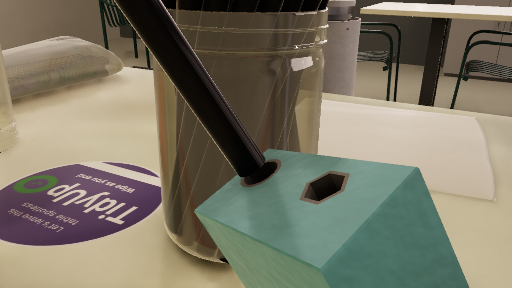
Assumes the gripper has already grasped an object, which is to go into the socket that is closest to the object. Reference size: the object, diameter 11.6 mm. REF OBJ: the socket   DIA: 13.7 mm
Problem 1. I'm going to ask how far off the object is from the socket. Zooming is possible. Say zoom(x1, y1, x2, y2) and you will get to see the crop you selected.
zoom(130, 30, 300, 200)
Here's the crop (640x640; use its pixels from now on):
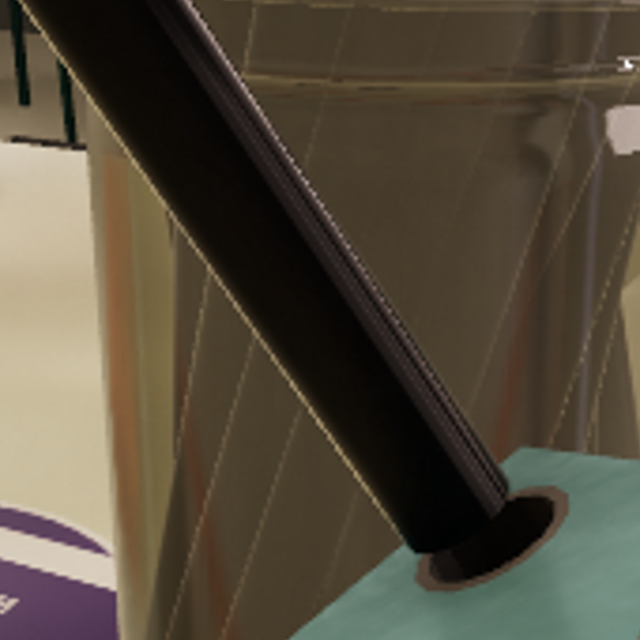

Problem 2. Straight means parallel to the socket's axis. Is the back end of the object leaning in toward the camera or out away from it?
toward

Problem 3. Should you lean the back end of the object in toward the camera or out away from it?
away

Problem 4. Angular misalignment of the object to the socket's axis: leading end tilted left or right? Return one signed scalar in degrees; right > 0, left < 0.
+3.6

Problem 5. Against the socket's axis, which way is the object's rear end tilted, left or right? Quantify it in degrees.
3.6 degrees left

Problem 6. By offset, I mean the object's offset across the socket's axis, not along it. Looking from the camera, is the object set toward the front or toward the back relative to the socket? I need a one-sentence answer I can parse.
It is set toward the back.

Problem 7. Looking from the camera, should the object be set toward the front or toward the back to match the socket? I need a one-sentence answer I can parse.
It should be set toward the front.
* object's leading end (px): (458, 513)
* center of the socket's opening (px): (491, 537)
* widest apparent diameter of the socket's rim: 143 px
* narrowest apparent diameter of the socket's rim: 57 px
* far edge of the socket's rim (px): (477, 513)
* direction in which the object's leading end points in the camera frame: [0.51, 0.77, 0.39]
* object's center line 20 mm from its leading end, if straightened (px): (354, 336)
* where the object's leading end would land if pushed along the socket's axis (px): (474, 540)
